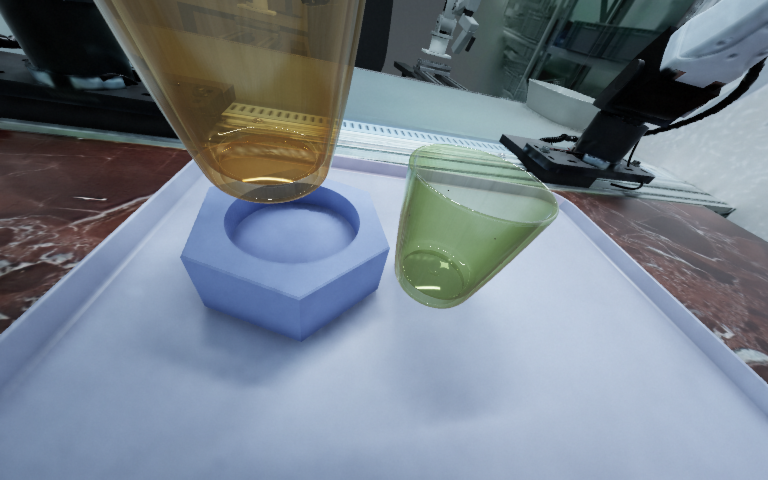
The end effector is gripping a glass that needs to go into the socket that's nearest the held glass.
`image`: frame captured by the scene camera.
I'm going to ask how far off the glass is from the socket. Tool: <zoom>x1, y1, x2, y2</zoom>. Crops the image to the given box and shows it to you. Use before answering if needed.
<zoom>50, 0, 460, 410</zoom>
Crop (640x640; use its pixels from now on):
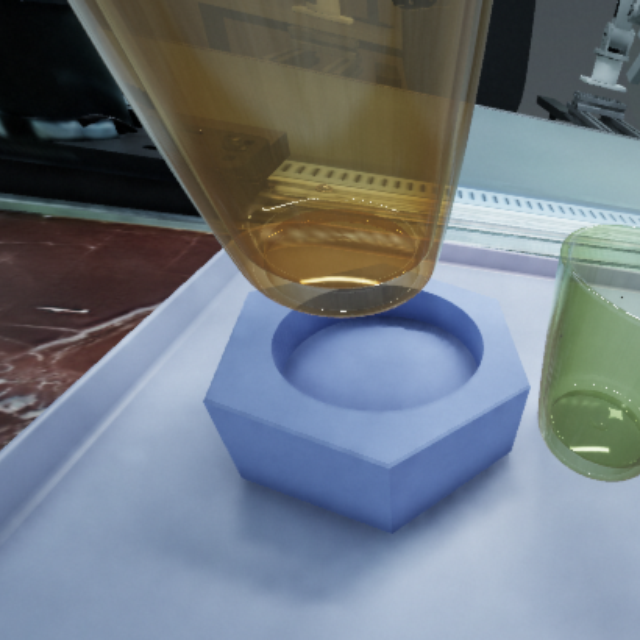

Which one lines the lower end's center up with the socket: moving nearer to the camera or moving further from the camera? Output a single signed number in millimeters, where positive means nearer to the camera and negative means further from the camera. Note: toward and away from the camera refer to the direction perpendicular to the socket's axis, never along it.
24.1

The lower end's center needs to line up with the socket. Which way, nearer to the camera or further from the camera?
Nearer

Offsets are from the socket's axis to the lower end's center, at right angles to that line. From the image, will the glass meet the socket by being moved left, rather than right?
No

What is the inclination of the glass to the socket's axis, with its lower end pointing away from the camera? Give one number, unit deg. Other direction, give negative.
7

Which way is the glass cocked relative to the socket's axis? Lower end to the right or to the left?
Right

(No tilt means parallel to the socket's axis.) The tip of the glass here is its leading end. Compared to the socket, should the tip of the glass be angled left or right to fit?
Left.
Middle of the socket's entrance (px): [385, 337]
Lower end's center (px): [346, 262]
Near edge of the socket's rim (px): [395, 410]
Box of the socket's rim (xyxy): [272, 284, 483, 410]
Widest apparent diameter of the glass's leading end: 182 px
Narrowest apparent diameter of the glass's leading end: 103 px
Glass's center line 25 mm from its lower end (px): [335, 193]
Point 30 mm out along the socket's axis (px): [382, 258]
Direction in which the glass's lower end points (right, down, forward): [-0.20, 0.63, 0.75]
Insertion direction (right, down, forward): [-0.20, 0.72, 0.66]
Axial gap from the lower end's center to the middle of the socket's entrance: 15.0 mm
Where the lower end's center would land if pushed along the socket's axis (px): [350, 298]
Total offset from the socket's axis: 26.5 mm
